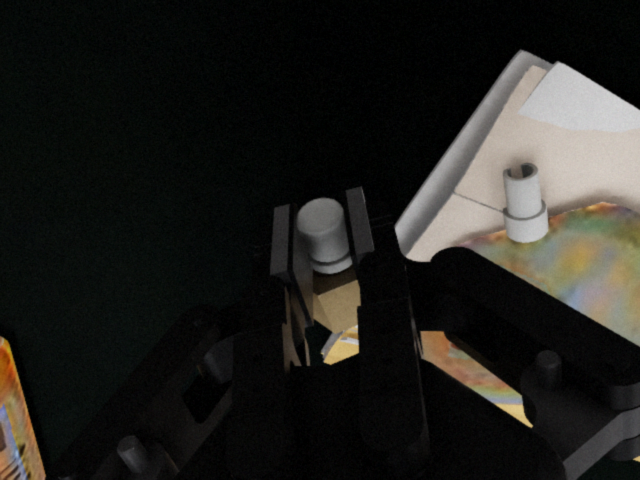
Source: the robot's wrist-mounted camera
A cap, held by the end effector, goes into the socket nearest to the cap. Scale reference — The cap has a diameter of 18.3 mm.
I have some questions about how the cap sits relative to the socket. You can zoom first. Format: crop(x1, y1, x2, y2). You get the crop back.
crop(290, 200, 410, 320)
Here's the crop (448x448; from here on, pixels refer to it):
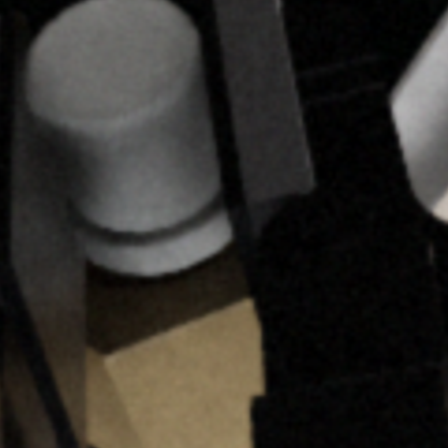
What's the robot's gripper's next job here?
Shift the cap 3 mm away from the viewer. Then guide it straight in.
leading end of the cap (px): [159, 191]
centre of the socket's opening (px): [147, 185]
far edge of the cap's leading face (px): [130, 117]
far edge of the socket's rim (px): [112, 99]
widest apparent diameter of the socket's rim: 243 px
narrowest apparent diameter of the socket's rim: 190 px
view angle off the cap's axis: 39 degrees
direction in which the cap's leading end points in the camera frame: [0.24, 0.60, 0.77]
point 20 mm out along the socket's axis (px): [92, 49]
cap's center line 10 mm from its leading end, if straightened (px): [133, 124]
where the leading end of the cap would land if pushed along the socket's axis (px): [167, 209]
